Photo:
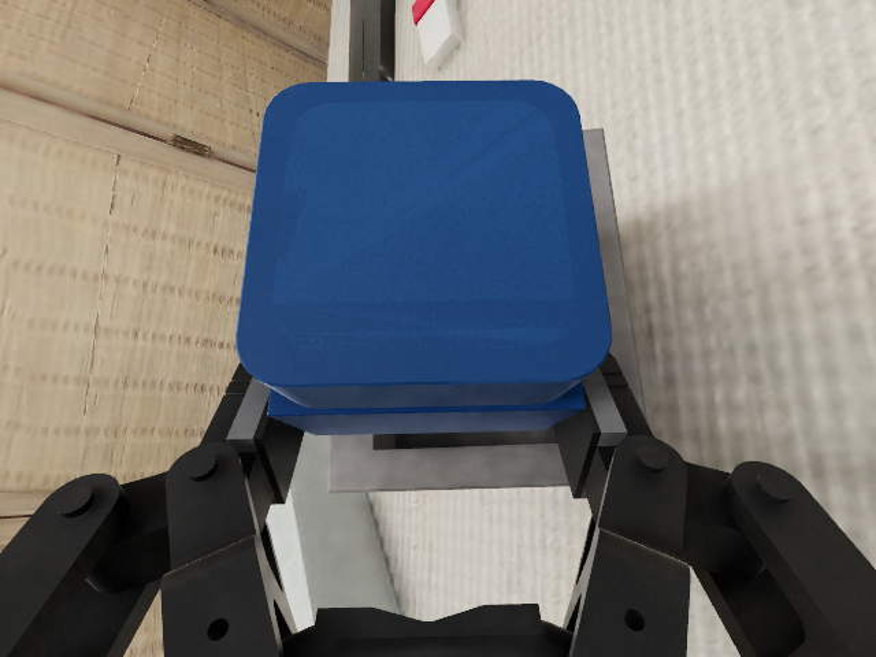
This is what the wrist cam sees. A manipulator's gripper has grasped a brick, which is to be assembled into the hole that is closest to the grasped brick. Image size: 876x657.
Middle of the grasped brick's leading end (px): (428, 324)
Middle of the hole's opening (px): (472, 342)
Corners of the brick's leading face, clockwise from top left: (326, 231), (526, 228), (544, 430), (313, 435)
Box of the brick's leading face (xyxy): [313, 228, 544, 435]
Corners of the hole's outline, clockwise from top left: (373, 256), (564, 241), (587, 442), (372, 450)
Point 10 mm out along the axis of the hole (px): (470, 334)
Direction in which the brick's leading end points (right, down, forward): [0.00, 0.32, 0.95]
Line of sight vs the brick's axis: 19.1 deg
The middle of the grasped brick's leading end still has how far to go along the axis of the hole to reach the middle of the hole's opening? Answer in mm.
Hard to tell from nearly end-on: about 10 to 25 mm. A look from the side would help.
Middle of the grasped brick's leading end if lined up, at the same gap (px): (470, 332)
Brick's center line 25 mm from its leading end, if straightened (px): (414, 296)
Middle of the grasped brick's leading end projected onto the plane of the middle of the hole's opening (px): (433, 334)
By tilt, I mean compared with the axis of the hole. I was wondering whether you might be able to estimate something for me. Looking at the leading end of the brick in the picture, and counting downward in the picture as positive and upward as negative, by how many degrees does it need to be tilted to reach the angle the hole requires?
-3.6°
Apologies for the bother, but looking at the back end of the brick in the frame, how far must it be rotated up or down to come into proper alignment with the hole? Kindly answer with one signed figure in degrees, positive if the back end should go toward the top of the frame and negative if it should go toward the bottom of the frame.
-3.6°
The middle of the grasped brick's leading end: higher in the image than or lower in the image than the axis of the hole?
Higher
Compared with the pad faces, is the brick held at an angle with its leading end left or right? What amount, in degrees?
0.1 deg right
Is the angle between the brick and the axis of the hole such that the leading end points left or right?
Left
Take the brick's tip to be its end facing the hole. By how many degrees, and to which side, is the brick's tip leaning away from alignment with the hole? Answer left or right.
6.4 degrees, left
